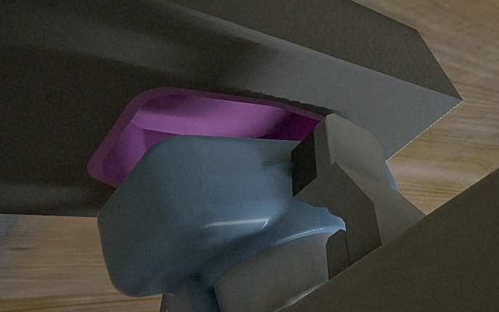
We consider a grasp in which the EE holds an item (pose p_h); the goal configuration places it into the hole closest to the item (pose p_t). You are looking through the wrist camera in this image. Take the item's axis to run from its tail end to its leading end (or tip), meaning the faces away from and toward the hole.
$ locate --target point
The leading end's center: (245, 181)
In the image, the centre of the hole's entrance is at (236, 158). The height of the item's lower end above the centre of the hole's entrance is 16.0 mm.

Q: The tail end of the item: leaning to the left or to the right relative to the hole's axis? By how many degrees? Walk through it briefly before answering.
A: Leading end at (245, 181)
30 mm back along its center line: (282, 279)
If it were straight, that would be at (272, 280)
The difference has a component of 9.6 px to the right
At about 3.76 px/mm, that's 9.6 / 3.76 = 2.6 mm
Its tail end leans asin(2.6 / 30) = 5° that way, so its leading end points to the left
=> Right, 5°
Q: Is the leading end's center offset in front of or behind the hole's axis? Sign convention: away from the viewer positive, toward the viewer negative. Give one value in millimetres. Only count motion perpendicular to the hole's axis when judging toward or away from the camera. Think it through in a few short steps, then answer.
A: Leading end at (245, 181), hole at (236, 158)
Gap along the axis ≈ 16.0 mm
Pushed straight in, it lands at (233, 138)
Its miss has a component of 19.8 px toward the viewer
Scale that way ≈ 1.57 px/mm
Offset = 19.8 / 1.57 = 12.6 mm
=> -12.6
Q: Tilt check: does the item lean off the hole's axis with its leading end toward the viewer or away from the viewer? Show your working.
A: Leading end at (245, 181)
30 mm back along its center line: (282, 279)
If it were straight, that would be at (272, 280)
The difference has a component of 2.2 px away from the viewer
At about 1.11 px/mm, that's 2.2 / 1.11 = 2.0 mm
Its tail end leans asin(2.0 / 30) = 4° that way, so its leading end points toward the viewer
=> Toward
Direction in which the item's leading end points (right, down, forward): [-0.36, -0.77, 0.53]
